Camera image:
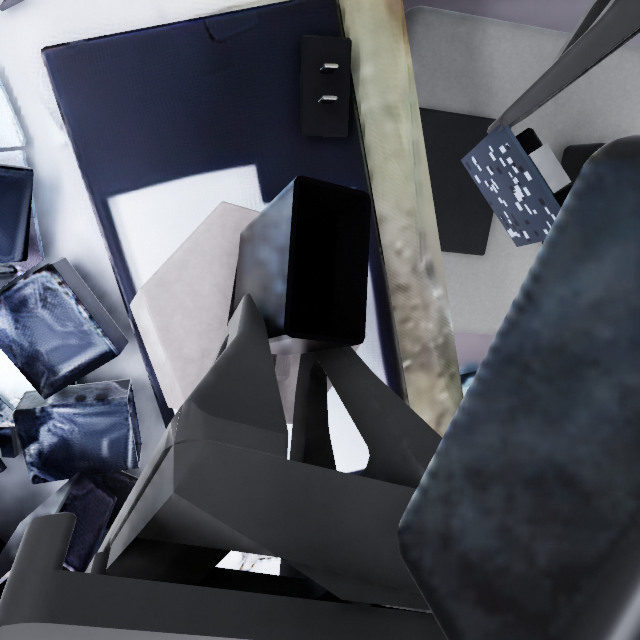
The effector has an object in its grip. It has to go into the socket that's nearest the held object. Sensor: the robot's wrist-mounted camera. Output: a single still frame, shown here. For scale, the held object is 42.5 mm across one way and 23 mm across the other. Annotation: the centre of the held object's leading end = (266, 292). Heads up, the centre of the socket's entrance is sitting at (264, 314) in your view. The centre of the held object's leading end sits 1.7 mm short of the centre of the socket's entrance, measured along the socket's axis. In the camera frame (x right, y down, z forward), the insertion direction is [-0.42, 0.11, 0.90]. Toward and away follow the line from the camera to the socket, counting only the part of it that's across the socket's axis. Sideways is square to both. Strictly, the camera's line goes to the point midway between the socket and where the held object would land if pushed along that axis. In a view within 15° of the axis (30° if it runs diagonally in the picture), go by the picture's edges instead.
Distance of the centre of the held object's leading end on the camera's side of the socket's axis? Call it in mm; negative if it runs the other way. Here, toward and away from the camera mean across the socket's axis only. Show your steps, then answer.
Leading end at (266, 292), socket at (264, 314)
Gap along the axis ≈ 1.7 mm
Pushed straight in, it lands at (265, 293)
Its miss has a component of 9.0 px further from the camera
Scale that way ≈ 2.66 px/mm
Offset = 9.0 / 2.66 = 3.4 mm
So: -3.4
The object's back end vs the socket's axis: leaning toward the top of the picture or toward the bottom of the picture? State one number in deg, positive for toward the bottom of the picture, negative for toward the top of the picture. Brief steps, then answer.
Leading end at (266, 292)
50 mm back along its center line: (328, 261)
If it were straight, that would be at (328, 262)
The difference has a component of 0.8 px toward the top of the picture
At about 3.83 px/mm, that's 0.8 / 3.83 = 0.2 mm
Its back end leans asin(0.2 / 50) = 0° that way
So: 0
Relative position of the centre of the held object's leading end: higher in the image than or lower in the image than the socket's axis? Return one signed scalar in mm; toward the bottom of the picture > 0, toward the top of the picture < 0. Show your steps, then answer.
Leading end at (266, 292), socket at (264, 314)
Gap along the axis ≈ 1.7 mm
Pushed straight in, it lands at (265, 293)
Its miss has a component of 18.4 px toward the top of the picture
Scale that way ≈ 2.84 px/mm
Offset = 18.4 / 2.84 = 6.5 mm
So: -6.5
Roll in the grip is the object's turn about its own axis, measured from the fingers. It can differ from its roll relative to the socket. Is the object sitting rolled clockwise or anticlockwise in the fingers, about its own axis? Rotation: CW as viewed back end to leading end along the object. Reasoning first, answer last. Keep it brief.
Across its leading end, its midline runs from (262, 353) to (271, 234)
Square in the fingers, that would run from (250, 350) to (281, 237)
So it's rolled about 11° anticlockwise
So: anticlockwise
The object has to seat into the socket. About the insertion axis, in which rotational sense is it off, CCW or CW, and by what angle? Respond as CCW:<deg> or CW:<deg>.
CCW:4
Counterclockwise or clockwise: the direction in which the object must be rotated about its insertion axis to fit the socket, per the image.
clockwise
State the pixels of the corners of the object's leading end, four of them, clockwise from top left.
(239, 228), (300, 240), (293, 356), (229, 350)
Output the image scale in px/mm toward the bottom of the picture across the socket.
2.8
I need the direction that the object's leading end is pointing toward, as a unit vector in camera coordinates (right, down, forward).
[-0.42, 0.12, 0.90]
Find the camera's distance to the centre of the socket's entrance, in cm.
18.0 cm
